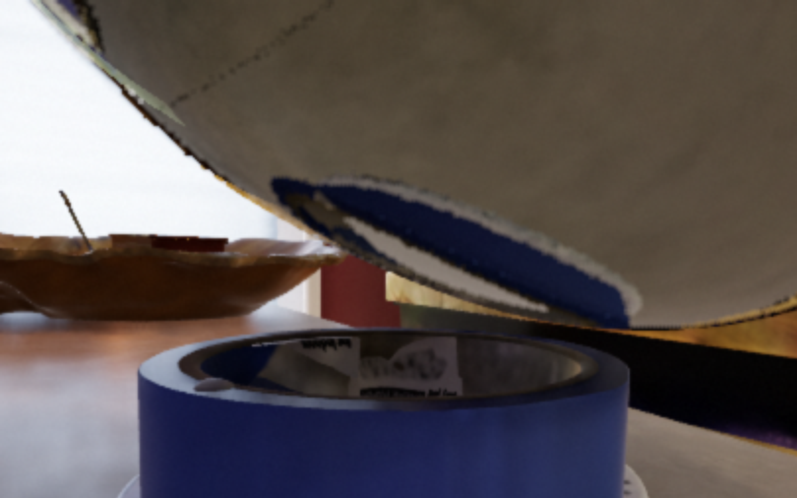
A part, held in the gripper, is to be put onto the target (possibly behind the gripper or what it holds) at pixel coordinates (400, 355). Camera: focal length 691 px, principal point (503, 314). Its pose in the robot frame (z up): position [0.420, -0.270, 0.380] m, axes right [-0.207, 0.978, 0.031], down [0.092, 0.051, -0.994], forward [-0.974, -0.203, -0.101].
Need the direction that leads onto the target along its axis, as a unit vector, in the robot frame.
[0.00, 0.00, -1.00]
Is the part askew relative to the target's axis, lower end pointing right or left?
Left
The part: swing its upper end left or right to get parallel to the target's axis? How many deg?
Left, 23°
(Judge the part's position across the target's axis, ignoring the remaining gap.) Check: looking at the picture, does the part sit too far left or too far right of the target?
Too far left
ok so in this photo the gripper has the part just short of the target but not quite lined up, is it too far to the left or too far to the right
too far to the left
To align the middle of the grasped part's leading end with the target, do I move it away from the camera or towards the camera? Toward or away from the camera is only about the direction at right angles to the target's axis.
Away
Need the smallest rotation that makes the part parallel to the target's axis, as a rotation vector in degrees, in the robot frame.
[27, -5, 0]
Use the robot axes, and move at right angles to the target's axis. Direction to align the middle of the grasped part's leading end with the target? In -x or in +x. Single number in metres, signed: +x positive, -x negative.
-0.0086
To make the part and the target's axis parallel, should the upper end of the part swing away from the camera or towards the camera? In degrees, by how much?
Away, 15°
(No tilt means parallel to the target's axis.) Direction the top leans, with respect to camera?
Toward the camera.
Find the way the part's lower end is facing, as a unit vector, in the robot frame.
[-0.08, -0.45, -0.89]
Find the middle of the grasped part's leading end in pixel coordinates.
(389, 206)
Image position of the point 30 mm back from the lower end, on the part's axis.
(458, 54)
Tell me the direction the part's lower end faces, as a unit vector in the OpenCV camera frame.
[-0.45, 0.85, 0.26]
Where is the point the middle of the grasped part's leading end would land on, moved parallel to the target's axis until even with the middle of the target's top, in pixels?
(387, 362)
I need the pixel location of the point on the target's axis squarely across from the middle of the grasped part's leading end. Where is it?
(403, 208)
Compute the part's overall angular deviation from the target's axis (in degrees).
27°
